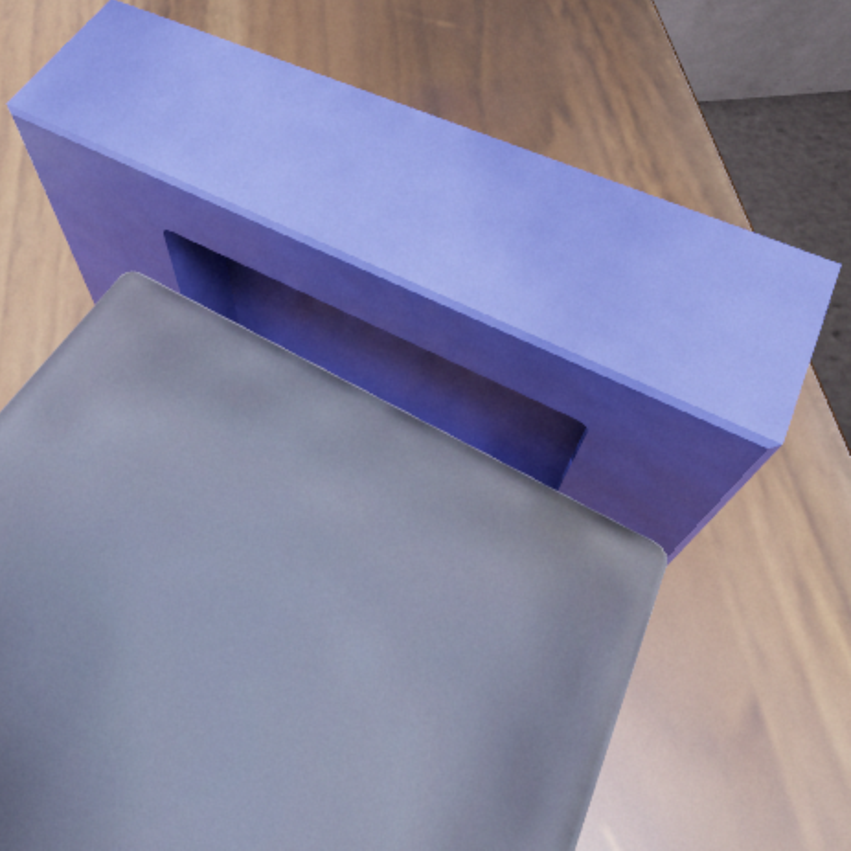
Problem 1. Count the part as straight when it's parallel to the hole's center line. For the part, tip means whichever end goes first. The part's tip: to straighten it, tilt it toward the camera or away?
Toward, by 7°.

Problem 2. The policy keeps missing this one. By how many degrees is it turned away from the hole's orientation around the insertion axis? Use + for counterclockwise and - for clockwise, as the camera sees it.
-4°

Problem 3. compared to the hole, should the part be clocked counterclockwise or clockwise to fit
counterclockwise

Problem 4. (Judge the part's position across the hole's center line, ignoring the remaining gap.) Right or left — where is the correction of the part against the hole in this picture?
Left

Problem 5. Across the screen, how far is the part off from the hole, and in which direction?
4.6 mm to the right

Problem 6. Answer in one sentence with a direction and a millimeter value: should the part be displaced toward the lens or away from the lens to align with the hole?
It should be displaced 18.3 mm away from the lens.
